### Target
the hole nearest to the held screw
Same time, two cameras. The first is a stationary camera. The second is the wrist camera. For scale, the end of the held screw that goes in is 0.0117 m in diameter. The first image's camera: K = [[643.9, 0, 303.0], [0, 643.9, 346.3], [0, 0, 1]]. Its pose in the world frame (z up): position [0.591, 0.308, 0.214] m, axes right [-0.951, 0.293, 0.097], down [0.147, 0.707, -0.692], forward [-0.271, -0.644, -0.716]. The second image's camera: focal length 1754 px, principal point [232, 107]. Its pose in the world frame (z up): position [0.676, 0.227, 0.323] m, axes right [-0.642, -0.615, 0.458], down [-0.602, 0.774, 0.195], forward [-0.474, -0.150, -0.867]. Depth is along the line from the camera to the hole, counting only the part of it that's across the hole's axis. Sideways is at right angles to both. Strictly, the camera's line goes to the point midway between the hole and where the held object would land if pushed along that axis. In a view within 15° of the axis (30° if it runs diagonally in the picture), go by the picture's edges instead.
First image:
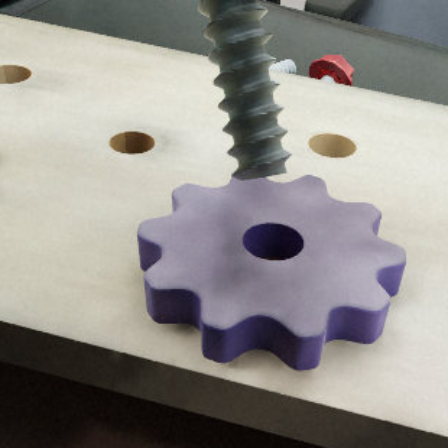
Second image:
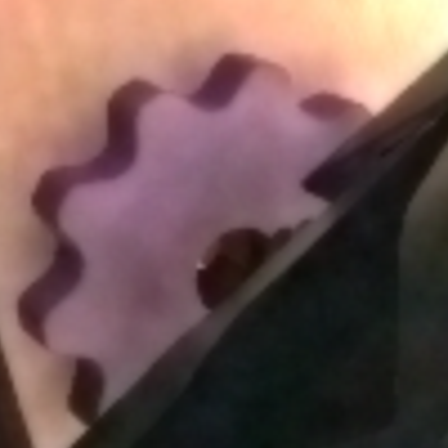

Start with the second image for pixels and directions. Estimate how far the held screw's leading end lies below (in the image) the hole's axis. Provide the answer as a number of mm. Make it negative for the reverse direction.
-4
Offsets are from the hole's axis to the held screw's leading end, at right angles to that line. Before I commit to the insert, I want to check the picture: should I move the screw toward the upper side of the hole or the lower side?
Move it toward the lower side in the picture.
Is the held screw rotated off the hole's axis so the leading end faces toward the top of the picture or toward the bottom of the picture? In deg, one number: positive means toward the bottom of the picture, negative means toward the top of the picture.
33
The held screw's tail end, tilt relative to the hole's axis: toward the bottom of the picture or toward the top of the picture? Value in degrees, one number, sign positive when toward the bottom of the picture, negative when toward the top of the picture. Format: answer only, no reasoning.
-33
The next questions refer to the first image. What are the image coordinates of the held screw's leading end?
[261, 177]
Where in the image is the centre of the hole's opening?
[273, 240]
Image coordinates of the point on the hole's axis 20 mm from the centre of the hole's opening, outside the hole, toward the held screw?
[280, 147]
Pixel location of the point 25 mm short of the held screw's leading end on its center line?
[233, 31]
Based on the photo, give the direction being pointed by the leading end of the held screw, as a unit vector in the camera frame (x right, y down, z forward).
[0.17, 0.94, 0.29]
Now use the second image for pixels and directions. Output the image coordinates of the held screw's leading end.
[292, 271]
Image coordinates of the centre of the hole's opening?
[240, 274]
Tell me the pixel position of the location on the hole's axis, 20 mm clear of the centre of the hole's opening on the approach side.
[320, 323]
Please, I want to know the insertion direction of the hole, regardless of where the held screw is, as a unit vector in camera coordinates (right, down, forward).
[-0.46, -0.19, 0.87]
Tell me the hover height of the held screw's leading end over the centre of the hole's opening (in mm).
12 mm
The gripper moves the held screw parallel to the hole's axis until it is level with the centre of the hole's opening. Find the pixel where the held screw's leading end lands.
[244, 244]
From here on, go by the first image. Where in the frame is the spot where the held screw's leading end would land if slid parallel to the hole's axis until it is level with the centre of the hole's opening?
[258, 232]
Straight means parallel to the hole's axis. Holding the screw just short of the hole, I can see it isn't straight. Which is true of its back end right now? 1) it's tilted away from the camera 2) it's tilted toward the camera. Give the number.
1
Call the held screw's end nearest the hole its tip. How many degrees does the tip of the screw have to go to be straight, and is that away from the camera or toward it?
30°, away from the camera
